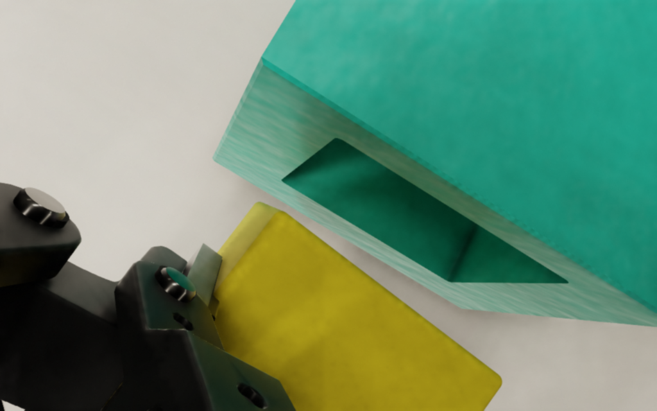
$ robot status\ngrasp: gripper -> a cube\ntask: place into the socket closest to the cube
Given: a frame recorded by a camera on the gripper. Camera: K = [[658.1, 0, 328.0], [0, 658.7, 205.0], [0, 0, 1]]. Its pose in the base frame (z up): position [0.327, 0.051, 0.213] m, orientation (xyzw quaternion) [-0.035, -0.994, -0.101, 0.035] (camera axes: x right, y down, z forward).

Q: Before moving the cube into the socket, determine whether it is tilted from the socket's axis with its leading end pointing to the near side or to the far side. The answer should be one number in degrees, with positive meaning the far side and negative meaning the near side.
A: -7

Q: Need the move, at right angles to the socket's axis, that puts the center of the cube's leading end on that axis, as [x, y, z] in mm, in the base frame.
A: [-2.2, 2.2, -1.4]

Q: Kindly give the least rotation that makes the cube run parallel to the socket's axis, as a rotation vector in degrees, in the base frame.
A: [6, -7, 6]

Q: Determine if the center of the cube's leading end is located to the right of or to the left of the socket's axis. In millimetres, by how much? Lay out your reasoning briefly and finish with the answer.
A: Leading end at (363, 276), socket at (404, 224)
Gap along the axis ≈ 14.1 mm
Pushed straight in, it lands at (394, 216)
Its miss has a component of 12.5 px left
Scale that way ≈ 4.81 px/mm
Offset = 12.5 / 4.81 = 2.6 mm
=> Left, 2.6 mm

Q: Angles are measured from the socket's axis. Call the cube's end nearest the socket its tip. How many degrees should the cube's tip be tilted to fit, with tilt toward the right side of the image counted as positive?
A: -9°

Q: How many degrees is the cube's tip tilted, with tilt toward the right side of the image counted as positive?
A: 9°

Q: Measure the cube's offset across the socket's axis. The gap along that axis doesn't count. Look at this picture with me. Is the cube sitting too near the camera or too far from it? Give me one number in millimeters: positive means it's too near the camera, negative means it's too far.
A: +2.3 mm

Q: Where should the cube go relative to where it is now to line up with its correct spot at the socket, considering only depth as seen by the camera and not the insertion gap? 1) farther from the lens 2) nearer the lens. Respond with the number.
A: 1

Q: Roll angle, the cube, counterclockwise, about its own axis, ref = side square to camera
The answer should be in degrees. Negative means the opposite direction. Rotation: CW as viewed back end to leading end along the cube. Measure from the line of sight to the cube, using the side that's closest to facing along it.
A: -16

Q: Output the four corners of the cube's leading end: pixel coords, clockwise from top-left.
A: (257, 198), (280, 207), (508, 381), (417, 320)

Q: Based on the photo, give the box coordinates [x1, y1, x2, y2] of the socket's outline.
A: [280, 136, 572, 283]

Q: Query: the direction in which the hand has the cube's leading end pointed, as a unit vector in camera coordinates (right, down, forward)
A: [0.60, -0.80, 0.08]
